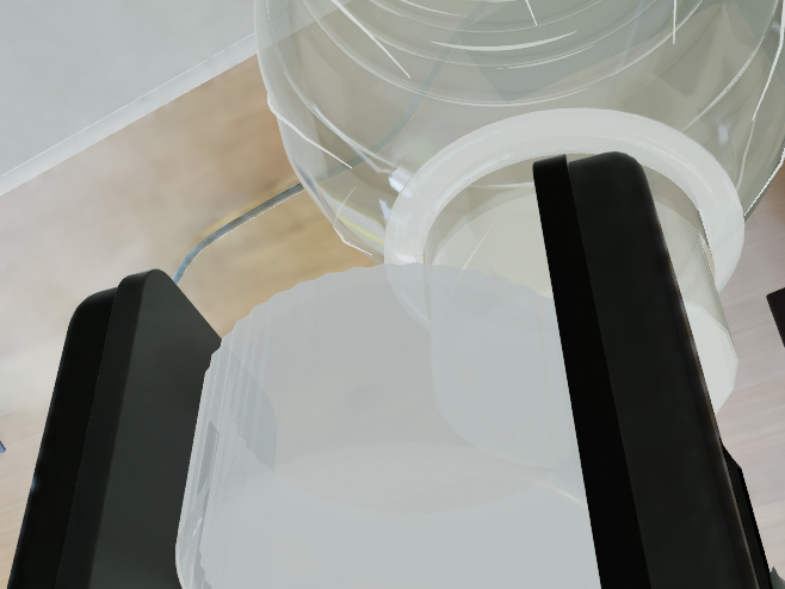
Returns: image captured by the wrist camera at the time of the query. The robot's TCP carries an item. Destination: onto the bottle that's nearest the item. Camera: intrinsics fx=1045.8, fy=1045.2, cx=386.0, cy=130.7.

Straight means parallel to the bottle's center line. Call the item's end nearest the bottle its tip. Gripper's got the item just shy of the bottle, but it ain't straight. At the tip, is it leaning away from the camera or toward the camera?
Away
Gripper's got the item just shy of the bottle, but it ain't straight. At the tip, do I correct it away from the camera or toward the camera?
Toward
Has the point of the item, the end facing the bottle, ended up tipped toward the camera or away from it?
Away from it
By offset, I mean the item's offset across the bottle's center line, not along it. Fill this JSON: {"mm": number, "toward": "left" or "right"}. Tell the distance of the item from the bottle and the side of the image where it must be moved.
{"mm": 13.0, "toward": "right"}
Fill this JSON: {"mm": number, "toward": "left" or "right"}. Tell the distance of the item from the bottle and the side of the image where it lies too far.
{"mm": 13.0, "toward": "left"}
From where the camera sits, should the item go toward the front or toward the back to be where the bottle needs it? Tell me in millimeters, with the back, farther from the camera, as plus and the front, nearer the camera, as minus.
+7.8 mm
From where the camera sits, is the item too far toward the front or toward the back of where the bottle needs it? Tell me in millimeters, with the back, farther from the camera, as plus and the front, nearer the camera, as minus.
-7.8 mm
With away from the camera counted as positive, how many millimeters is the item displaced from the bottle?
-7.8 mm
